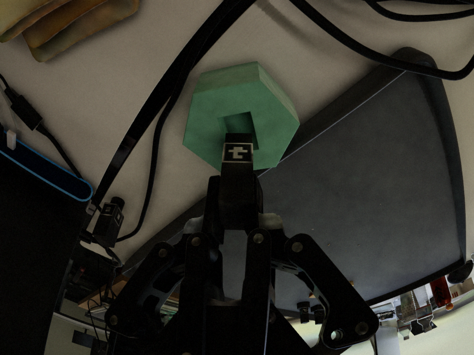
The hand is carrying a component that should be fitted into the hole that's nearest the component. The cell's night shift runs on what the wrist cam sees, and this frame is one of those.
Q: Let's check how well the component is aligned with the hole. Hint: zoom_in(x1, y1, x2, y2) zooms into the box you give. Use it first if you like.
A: zoom_in(130, 70, 320, 260)
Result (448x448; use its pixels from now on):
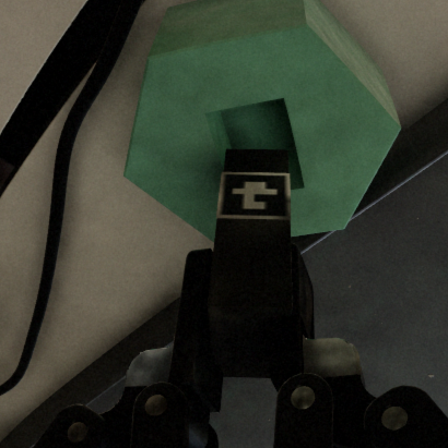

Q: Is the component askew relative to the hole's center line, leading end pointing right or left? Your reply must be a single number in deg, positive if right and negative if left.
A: +0.4

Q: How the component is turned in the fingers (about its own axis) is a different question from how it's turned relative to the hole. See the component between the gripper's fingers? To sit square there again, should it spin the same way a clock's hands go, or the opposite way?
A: It should spin the opposite way to a clock's hands, by 13.6°.

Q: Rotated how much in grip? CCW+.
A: -13.6°

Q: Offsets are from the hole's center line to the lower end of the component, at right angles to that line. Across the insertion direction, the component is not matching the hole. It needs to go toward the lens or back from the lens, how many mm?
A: Toward the lens, 8.3 mm.

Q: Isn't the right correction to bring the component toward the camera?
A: Yes

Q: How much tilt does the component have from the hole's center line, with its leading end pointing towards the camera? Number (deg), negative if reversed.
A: -0.3

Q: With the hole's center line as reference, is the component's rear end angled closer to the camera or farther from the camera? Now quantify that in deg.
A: closer, 0.3 degrees

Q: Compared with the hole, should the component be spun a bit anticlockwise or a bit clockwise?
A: anticlockwise

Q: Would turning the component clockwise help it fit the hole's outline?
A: No.

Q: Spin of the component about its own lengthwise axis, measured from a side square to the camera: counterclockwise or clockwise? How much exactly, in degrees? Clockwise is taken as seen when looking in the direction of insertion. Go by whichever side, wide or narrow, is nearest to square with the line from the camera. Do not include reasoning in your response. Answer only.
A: counterclockwise, 1.2 degrees
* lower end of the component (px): (256, 173)
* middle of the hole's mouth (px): (257, 151)
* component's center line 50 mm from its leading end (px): (251, 292)
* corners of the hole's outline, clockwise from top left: (203, 112), (284, 97), (305, 188), (233, 199)
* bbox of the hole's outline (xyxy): [203, 97, 305, 199]
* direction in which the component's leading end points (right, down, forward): [0.03, -0.72, 0.69]

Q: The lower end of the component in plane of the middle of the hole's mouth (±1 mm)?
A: yes
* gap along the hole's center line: 0.5 mm
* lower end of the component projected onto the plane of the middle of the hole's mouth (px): (256, 172)
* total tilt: 0.5 degrees
